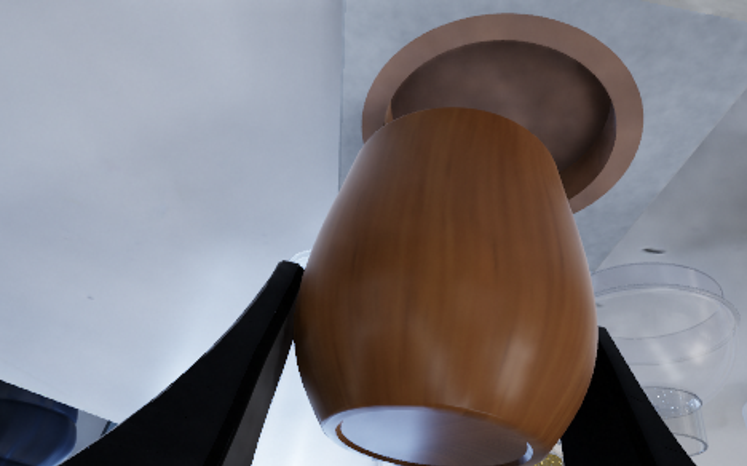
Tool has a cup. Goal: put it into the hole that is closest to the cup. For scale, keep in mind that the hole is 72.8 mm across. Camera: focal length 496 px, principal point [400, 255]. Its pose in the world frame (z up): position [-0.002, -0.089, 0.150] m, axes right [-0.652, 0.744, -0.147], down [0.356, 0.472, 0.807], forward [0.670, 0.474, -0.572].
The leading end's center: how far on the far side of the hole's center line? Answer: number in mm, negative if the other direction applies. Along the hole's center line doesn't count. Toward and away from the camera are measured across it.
6.7

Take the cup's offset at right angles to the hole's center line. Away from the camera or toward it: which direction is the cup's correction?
Toward the camera.

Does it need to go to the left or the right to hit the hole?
right

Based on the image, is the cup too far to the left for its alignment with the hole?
Yes

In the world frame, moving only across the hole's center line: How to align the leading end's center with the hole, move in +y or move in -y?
+y

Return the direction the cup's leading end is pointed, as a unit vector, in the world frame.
[0.03, -0.01, -1.00]

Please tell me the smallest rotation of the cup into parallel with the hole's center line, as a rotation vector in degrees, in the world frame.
[0, 2, 0]

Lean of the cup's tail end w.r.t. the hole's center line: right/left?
right

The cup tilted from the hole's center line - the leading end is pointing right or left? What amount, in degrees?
2° left

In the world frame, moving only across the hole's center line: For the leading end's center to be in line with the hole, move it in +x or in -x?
-x
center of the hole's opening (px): [494, 145]
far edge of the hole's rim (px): [485, 218]
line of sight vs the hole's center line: 42°
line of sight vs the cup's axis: 46°
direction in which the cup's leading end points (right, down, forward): [0.12, -0.80, 0.59]
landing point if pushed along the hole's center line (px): [456, 158]
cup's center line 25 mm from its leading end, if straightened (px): [445, 252]
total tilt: 2°
